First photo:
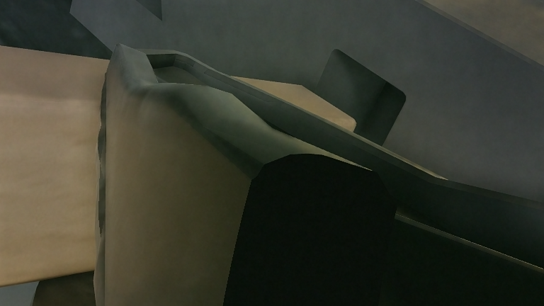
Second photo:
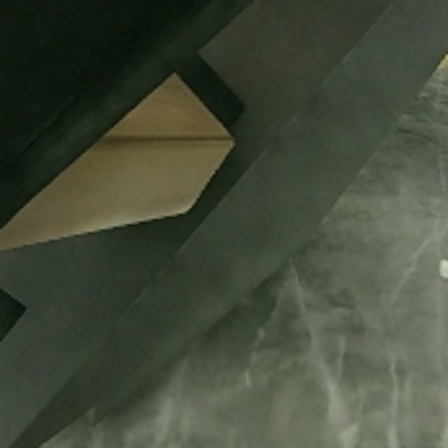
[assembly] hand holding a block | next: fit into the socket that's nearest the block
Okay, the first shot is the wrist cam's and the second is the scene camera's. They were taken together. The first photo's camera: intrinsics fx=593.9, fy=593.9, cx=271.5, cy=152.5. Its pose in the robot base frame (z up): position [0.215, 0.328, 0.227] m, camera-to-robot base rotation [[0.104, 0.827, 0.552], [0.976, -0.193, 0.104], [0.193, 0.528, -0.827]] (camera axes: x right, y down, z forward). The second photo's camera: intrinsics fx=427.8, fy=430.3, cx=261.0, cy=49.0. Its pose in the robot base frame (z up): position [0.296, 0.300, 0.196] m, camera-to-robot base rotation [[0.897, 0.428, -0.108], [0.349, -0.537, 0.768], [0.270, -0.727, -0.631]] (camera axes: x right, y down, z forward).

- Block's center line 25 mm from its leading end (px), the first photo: (205, 162)
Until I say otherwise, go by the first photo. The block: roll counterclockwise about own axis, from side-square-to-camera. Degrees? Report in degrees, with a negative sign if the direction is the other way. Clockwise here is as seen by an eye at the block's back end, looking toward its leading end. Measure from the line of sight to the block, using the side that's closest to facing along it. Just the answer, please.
-31
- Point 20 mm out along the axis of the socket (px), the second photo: (88, 83)
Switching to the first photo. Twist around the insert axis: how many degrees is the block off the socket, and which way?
4°, counterclockwise
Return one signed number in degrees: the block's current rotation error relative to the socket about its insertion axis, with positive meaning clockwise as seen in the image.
-4
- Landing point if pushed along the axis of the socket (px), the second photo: (186, 126)
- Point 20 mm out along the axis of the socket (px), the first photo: (267, 146)
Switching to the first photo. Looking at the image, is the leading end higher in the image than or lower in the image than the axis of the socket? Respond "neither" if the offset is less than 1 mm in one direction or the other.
Lower
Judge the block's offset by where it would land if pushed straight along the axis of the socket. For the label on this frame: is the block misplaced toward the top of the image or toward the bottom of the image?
Bottom
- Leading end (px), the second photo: (172, 126)
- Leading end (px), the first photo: (303, 160)
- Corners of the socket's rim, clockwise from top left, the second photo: (160, 12), (247, 107), (186, 181), (111, 79)
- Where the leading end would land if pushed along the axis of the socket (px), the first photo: (316, 158)
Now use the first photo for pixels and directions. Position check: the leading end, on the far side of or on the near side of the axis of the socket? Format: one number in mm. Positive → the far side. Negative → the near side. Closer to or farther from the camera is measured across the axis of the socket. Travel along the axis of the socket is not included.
6.4
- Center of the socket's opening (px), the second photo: (173, 92)
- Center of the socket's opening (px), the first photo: (338, 134)
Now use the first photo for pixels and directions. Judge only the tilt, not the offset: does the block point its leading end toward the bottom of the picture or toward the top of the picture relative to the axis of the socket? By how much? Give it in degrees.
Down, 7 degrees
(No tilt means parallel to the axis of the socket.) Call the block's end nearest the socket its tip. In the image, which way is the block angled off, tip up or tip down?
Tip down
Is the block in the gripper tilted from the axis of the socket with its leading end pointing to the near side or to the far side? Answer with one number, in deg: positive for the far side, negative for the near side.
2
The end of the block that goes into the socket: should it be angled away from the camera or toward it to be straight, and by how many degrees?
Toward the camera, 2°
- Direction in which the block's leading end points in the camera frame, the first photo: [0.67, 0.00, 0.74]
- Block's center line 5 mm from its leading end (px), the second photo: (151, 126)
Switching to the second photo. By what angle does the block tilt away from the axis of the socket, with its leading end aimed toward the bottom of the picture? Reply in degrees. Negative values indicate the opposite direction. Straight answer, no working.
1
